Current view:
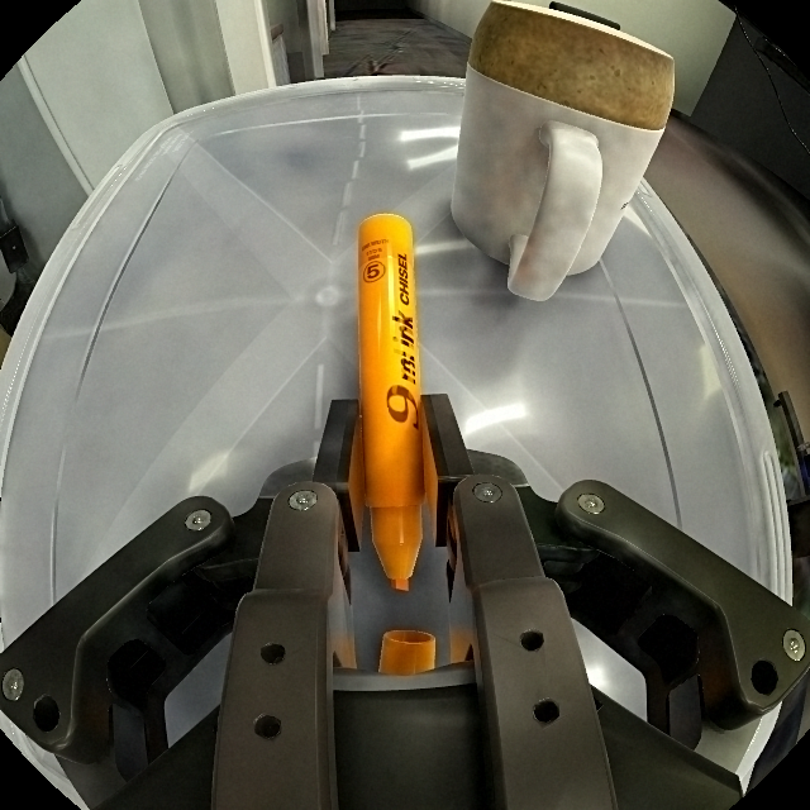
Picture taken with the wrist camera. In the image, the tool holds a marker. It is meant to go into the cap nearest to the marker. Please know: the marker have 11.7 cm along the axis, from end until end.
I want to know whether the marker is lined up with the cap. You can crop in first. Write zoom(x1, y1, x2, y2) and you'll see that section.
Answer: zoom(260, 450, 500, 690)
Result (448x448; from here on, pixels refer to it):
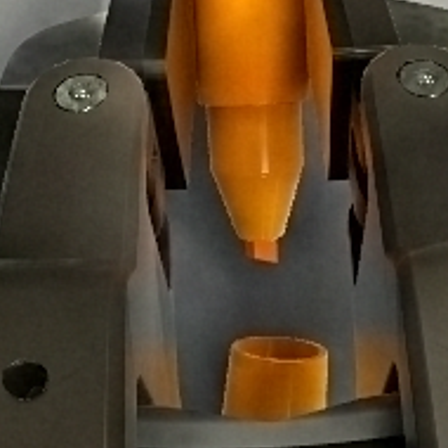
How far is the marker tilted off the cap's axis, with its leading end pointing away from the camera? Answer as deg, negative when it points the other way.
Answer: 10
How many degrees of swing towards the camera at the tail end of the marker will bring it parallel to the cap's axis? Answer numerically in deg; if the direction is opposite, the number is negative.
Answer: -10
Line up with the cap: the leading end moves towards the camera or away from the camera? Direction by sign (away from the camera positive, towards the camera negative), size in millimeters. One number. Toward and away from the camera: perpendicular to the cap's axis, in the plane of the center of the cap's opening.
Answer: 8.2
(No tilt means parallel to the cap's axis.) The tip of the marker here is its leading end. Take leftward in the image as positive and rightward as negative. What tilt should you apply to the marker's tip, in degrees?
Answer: 7°
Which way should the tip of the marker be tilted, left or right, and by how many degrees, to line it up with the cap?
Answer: Left, 7 degrees
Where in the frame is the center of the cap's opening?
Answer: (279, 348)
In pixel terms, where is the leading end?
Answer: (265, 264)
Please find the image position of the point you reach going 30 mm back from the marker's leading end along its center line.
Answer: (255, 74)
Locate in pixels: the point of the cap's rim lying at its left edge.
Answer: (238, 345)
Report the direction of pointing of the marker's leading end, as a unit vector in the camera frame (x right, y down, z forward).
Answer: [0.05, 0.98, -0.19]
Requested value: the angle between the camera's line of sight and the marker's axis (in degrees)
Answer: 71°
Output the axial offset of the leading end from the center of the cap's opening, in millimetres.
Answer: 16.0 mm
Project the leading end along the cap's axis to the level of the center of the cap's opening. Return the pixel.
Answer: (257, 360)
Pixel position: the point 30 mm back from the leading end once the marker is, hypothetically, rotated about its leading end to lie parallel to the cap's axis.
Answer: (279, 76)
